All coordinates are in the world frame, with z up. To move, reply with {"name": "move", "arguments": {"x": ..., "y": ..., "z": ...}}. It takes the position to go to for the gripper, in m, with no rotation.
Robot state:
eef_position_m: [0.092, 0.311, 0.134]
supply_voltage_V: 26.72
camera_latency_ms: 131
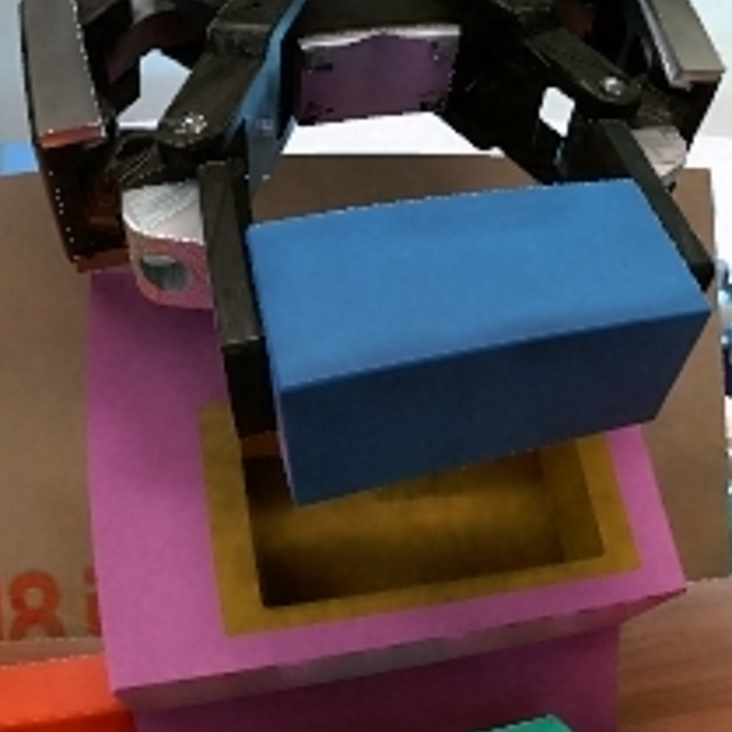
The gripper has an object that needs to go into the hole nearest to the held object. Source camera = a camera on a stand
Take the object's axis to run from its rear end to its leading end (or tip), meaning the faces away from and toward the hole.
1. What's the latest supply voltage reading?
26.72 V
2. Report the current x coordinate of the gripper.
0.092 m
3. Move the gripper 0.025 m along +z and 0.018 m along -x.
{"name": "move", "arguments": {"x": 0.074, "y": 0.311, "z": 0.159}}
